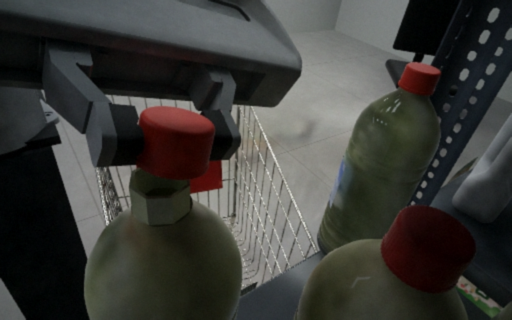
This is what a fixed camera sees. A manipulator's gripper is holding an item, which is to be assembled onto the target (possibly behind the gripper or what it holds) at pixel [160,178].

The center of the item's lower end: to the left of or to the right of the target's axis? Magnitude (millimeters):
4.9 mm right
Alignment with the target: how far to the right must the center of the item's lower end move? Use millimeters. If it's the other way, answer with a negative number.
-4.9
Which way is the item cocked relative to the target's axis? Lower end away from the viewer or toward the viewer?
toward
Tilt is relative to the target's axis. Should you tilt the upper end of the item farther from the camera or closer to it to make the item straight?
closer
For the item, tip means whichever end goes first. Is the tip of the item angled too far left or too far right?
Too far left
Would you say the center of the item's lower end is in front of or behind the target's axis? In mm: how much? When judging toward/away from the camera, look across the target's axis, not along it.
4.1 mm behind
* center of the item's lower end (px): [171, 160]
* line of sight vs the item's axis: 63°
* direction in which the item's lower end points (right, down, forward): [-0.28, 0.88, 0.39]
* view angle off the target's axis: 50°
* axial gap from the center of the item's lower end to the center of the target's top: 5.6 mm
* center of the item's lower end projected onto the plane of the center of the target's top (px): [171, 171]
